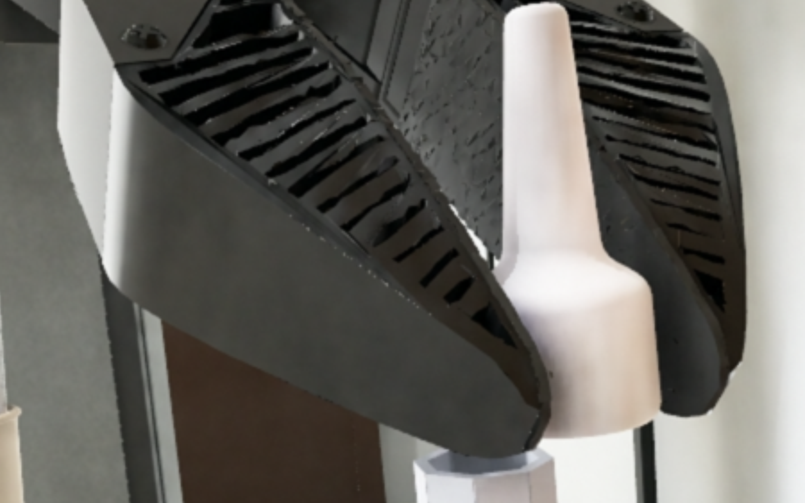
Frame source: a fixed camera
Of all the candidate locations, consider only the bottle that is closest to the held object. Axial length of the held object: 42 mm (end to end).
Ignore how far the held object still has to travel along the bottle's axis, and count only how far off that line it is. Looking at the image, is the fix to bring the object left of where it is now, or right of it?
The fix is to bring it left.
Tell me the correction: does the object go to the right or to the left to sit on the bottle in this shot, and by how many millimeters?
To the left, 8.7 millimeters
